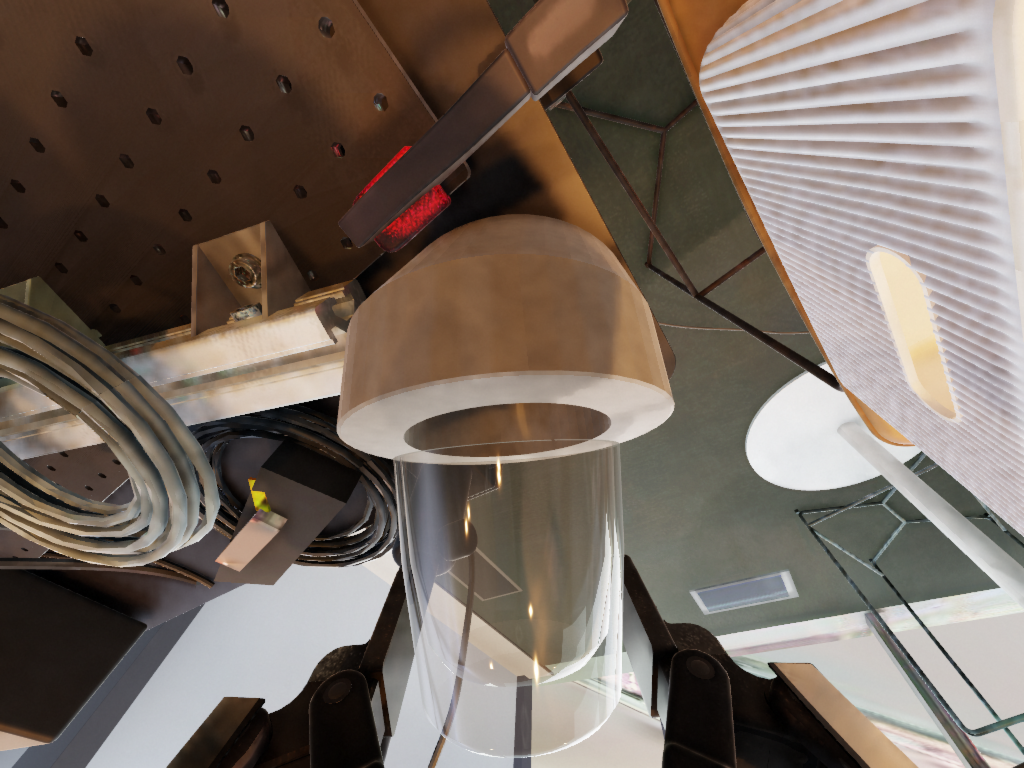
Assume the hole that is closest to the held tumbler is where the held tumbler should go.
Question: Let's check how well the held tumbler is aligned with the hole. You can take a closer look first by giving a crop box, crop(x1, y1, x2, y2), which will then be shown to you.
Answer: crop(220, 168, 820, 768)
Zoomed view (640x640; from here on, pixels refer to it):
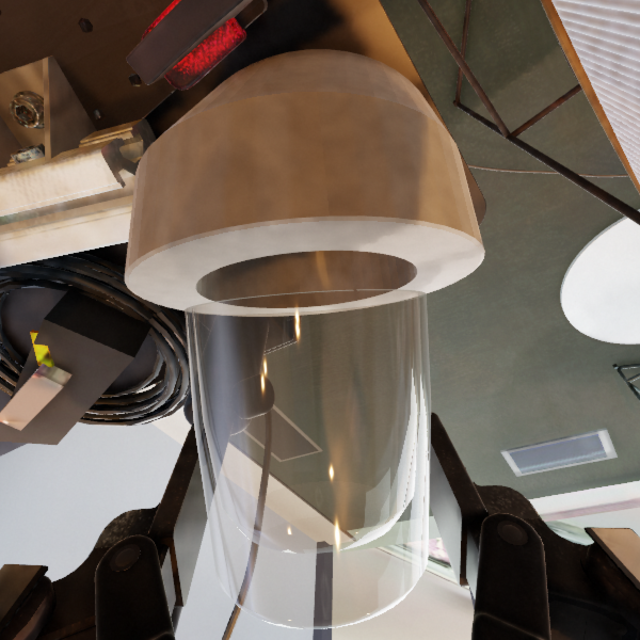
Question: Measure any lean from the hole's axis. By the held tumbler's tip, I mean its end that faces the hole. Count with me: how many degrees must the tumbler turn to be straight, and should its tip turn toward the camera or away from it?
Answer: 7 degrees, away from the camera.
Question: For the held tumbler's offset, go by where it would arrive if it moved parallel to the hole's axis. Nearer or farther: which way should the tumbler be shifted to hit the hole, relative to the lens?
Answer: Farther
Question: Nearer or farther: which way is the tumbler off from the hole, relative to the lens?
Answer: Nearer
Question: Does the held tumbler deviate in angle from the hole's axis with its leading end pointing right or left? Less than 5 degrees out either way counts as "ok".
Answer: ok
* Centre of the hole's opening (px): (307, 286)
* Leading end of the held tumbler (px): (306, 304)
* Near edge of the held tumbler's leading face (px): (304, 292)
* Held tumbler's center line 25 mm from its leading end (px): (311, 385)
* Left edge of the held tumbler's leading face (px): (190, 312)
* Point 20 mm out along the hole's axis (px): (311, 341)
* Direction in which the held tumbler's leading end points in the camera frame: [-0.07, -0.96, 0.26]
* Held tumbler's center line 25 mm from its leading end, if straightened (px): (312, 385)
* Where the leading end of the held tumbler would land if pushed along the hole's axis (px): (304, 277)
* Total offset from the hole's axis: 13.5 mm
